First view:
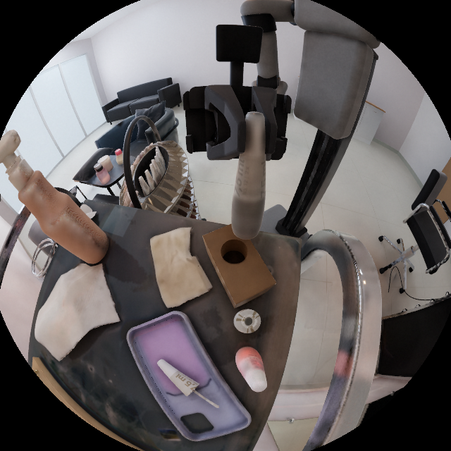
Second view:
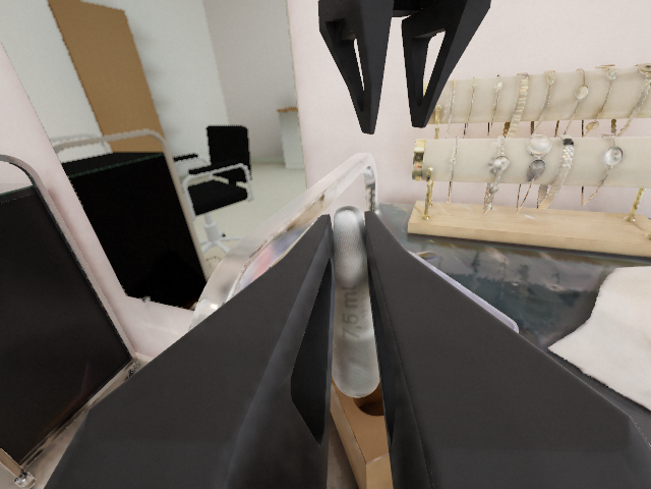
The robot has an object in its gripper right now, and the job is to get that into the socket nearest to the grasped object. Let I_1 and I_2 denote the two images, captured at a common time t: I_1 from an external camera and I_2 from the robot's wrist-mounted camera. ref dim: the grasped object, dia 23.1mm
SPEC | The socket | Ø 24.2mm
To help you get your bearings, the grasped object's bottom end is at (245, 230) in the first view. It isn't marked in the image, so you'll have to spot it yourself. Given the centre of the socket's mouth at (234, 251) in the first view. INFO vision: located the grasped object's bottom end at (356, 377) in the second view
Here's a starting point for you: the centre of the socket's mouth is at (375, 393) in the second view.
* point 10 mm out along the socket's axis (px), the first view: (234, 246)
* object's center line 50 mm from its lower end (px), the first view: (251, 177)
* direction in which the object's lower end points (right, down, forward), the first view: [0.02, 0.64, 0.77]
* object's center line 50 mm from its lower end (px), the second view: (352, 300)
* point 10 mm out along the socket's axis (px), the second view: (375, 380)
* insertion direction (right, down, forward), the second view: [0.08, 0.88, 0.46]
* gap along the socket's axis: 23 mm
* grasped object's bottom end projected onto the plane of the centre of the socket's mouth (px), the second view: (358, 407)
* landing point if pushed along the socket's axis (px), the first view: (243, 242)
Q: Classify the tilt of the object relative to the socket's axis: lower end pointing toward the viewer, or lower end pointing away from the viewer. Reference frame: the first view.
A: toward
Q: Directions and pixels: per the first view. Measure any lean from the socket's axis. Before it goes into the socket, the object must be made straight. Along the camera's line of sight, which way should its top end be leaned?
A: Toward the camera
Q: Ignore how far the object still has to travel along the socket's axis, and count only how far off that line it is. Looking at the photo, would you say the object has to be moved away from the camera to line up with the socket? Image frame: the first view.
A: No
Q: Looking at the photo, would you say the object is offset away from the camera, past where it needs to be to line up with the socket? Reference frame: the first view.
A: Yes
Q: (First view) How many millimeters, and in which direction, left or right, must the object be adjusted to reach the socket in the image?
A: 8 mm, left
